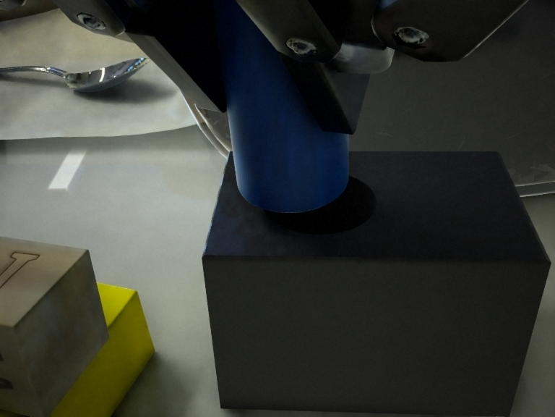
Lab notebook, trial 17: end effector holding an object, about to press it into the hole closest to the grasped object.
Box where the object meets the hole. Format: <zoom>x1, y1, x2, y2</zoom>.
<zoom>150, 30, 430, 310</zoom>
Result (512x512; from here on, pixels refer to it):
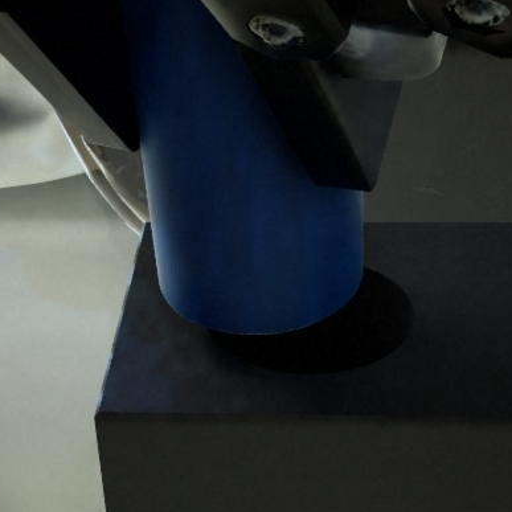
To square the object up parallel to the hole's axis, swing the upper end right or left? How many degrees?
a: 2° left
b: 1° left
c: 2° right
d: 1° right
c
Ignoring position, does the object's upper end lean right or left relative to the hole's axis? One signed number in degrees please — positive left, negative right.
+2
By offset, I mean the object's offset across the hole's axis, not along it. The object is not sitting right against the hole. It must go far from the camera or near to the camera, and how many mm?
Far from the camera, by 1.7 mm.
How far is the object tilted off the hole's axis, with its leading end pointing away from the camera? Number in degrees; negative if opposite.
+4
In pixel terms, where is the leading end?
(260, 272)
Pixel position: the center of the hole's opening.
(308, 311)
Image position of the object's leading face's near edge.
(259, 336)
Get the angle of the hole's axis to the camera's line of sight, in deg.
57°
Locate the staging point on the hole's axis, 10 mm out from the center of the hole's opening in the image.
(309, 253)
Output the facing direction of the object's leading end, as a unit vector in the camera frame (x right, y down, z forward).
[0.07, 0.78, 0.62]
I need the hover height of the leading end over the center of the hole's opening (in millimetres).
7.8 mm
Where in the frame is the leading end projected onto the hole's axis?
(309, 266)
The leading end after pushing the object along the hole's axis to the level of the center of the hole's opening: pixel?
(261, 318)
